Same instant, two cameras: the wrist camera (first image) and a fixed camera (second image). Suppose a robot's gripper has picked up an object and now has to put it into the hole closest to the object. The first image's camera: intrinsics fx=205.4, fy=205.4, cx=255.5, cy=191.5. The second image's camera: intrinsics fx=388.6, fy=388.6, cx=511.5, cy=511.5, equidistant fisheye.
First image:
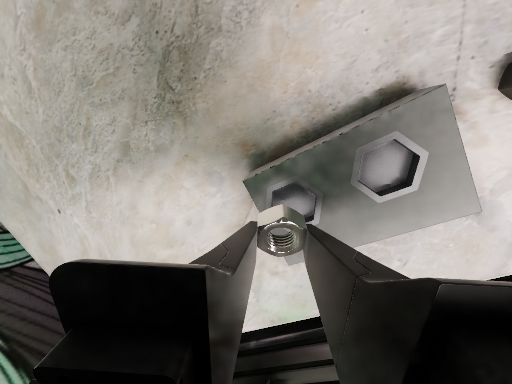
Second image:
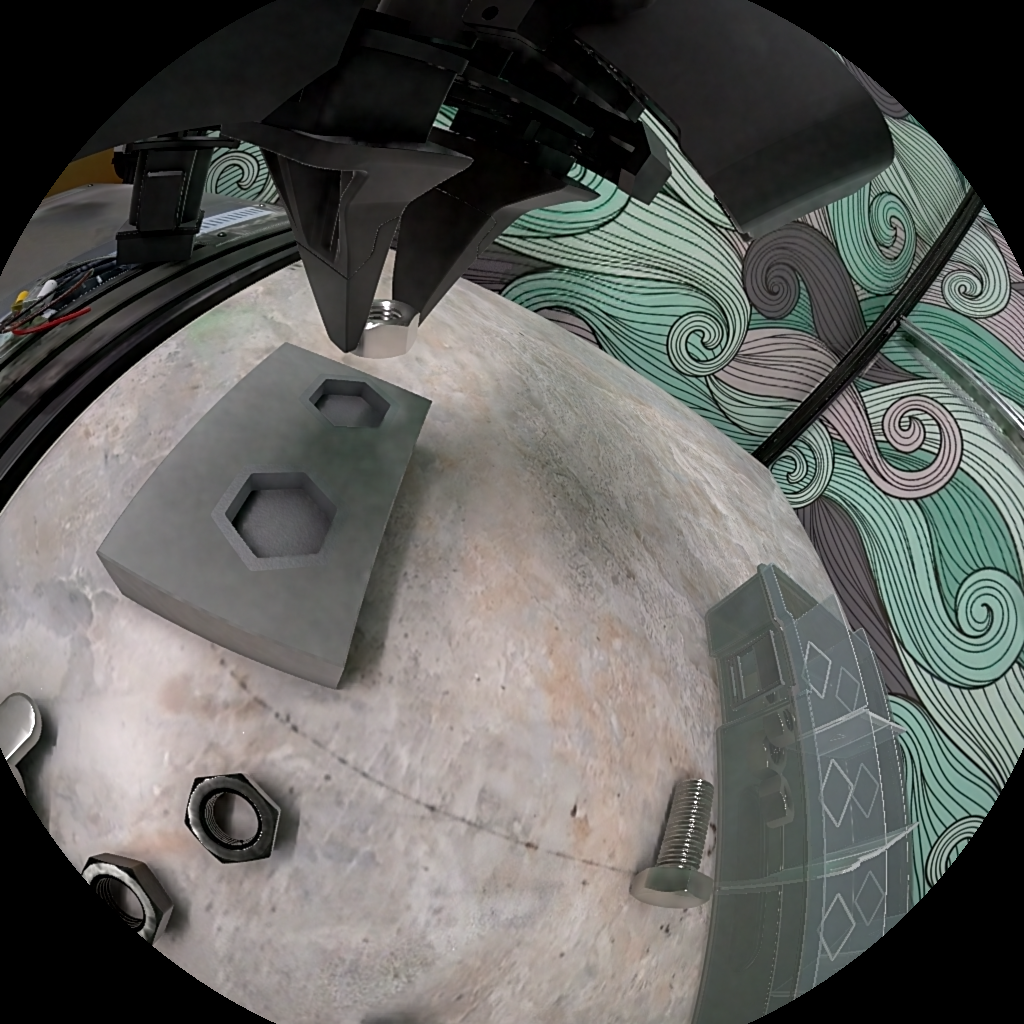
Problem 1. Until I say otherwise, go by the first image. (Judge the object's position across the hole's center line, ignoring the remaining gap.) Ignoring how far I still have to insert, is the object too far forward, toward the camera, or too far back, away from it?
It's too far back.
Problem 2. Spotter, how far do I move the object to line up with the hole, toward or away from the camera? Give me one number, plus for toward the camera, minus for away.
+1 mm
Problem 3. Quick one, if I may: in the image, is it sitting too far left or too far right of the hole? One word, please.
left
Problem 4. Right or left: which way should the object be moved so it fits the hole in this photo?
right
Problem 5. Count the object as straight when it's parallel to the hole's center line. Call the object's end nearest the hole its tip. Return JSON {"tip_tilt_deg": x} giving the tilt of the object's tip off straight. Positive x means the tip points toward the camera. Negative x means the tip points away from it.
{"tip_tilt_deg": 10}
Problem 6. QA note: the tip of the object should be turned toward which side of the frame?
Right
